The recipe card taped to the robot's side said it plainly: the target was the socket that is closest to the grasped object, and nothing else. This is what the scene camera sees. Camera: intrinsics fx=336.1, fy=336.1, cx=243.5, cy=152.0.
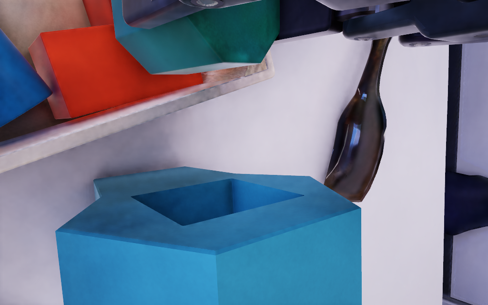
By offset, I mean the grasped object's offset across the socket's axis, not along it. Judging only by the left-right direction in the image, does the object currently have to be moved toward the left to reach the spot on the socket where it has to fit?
No

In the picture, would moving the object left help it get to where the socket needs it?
No

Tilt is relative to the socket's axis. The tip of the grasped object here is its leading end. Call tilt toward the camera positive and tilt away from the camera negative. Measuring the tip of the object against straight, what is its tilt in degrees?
-3.0°

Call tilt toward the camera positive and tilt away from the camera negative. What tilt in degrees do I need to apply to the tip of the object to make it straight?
+3.0°

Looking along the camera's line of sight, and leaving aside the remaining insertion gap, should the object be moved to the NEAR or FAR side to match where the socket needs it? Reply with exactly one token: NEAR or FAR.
NEAR

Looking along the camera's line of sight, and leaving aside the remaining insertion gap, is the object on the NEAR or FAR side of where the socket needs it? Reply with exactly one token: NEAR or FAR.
FAR
